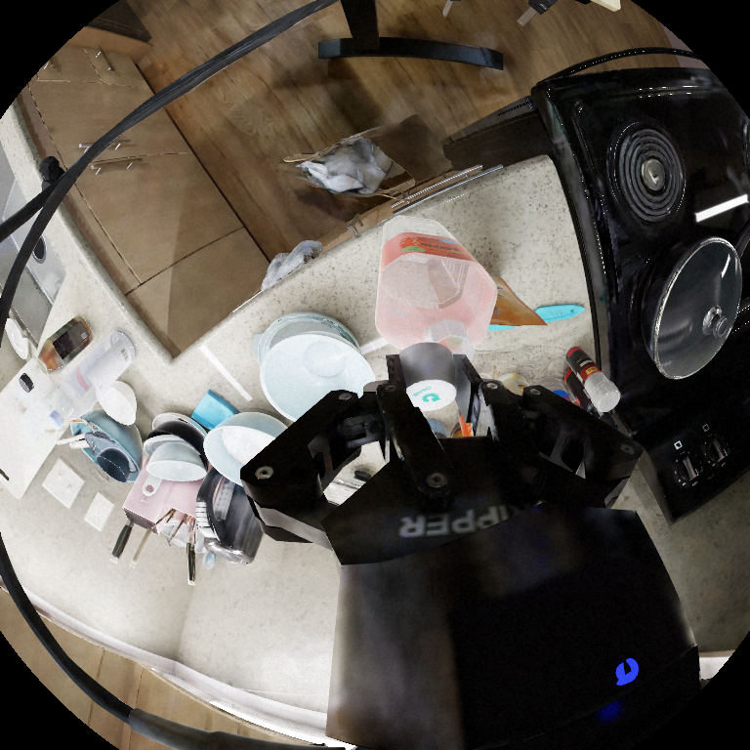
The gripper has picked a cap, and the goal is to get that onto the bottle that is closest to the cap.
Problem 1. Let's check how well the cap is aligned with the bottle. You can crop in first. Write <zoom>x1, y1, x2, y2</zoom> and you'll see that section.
<zoom>340, 260, 540, 460</zoom>
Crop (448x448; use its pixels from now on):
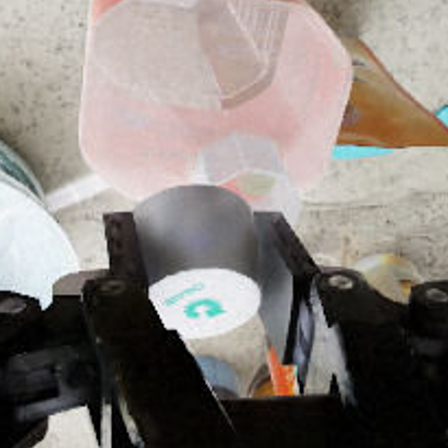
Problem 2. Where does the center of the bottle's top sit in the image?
(250, 212)
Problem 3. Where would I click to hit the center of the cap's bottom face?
(189, 228)
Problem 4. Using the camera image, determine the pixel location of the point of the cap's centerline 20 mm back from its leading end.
(198, 294)
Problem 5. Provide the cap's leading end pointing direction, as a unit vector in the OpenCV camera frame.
[-0.01, -0.79, 0.61]
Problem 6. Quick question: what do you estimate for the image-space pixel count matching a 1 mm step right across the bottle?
3.9
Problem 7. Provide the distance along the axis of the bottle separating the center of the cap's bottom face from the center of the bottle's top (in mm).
5 mm
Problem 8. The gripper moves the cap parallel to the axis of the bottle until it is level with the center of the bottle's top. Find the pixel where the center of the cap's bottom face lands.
(187, 216)
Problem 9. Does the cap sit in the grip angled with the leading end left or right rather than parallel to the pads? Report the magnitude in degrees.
0°
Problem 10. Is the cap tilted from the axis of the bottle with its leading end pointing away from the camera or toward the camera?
toward
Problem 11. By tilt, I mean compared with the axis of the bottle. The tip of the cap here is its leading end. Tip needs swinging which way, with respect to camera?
Away from the camera.
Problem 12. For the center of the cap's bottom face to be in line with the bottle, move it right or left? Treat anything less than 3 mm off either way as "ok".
right
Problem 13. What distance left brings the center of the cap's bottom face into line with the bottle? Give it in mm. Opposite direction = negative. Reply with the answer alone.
-16
